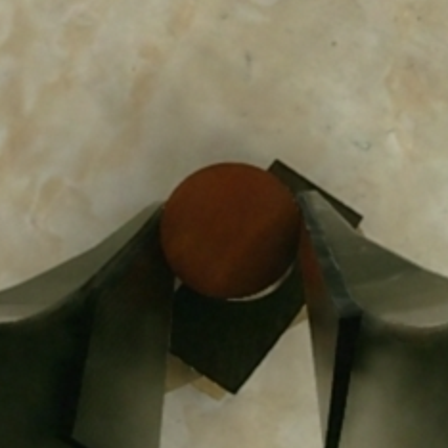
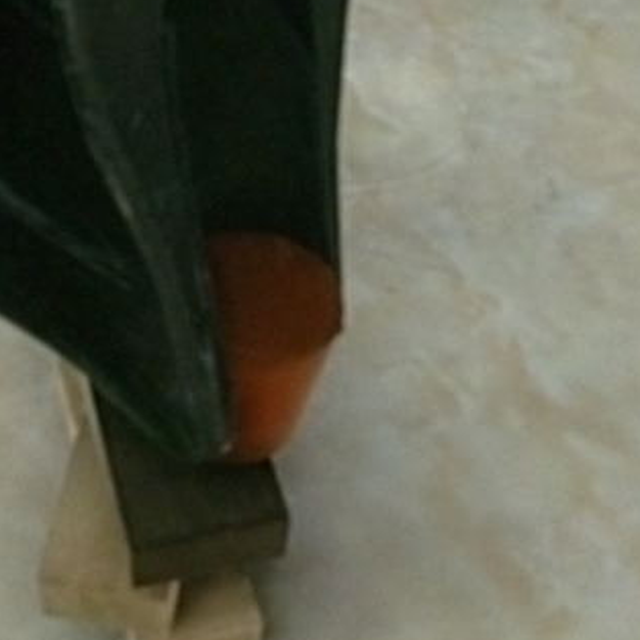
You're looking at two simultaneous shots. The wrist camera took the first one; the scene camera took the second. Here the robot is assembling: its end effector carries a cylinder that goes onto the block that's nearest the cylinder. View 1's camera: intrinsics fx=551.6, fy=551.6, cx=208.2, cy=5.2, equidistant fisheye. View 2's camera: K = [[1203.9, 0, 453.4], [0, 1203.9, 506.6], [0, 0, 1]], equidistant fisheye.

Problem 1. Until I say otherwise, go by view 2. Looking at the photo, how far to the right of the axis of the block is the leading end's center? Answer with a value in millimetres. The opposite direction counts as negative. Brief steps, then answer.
Leading end at (226, 399), block at (172, 401)
Gap along the axis ≈ 4.1 mm
Pushed straight on, it lands at (225, 412)
Its miss has a component of 52.8 px to the right
Scale that way ≈ 5.27 px/mm
Offset = 52.8 / 5.27 = 10.0 mm
=> +10.0
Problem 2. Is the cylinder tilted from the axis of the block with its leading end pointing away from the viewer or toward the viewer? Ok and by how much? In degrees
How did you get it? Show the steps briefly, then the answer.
Leading end at (226, 399)
20 mm back along its center line: (249, 327)
If it were straight, that would be at (231, 329)
The difference has a component of 3.2 px away from the viewer
At about 4.38 px/mm, that's 3.2 / 4.38 = 0.7 mm
Its rear end leans asin(0.7 / 20) = 2° that way, so its leading end points toward the viewer
=> toward, 2 degrees
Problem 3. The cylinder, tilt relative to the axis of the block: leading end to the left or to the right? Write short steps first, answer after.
Leading end at (226, 399)
20 mm back along its center line: (249, 327)
If it were straight, that would be at (231, 329)
The difference has a component of 18.1 px to the right
At about 5.76 px/mm, that's 18.1 / 5.76 = 3.1 mm
Its rear end leans asin(3.1 / 20) = 9° that way, so its leading end points to the left
=> left
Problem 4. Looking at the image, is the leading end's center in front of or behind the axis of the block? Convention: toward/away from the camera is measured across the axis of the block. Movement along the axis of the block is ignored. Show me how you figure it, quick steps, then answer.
Leading end at (226, 399), block at (172, 401)
Gap along the axis ≈ 4.1 mm
Pushed straight on, it lands at (225, 412)
Its miss has a component of 9.0 px toward the viewer
Scale that way ≈ 4.24 px/mm
Offset = 9.0 / 4.24 = 2.1 mm
=> in front
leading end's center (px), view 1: (240, 244)
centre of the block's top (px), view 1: (257, 278)
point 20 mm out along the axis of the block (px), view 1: (263, 282)
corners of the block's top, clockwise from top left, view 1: (276, 156), (366, 216), (235, 397), (141, 333)
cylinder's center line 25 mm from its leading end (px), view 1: (231, 231)
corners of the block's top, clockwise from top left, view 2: (67, 298), (212, 274), (293, 518), (128, 553)
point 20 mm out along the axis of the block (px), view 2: (173, 332)
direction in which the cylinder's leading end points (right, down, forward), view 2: [-0.34, 0.55, 0.76]
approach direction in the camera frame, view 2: [-0.19, 0.53, 0.82]
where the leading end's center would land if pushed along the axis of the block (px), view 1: (239, 244)
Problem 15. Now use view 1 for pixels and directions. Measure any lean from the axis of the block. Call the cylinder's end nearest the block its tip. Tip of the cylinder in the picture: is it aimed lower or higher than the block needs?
lower
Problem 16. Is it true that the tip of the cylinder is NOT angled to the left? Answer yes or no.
yes
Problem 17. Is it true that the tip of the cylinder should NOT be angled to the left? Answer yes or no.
no
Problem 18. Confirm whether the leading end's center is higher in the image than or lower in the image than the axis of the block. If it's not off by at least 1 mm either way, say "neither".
higher
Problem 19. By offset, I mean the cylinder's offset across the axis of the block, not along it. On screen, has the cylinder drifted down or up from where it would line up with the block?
Up
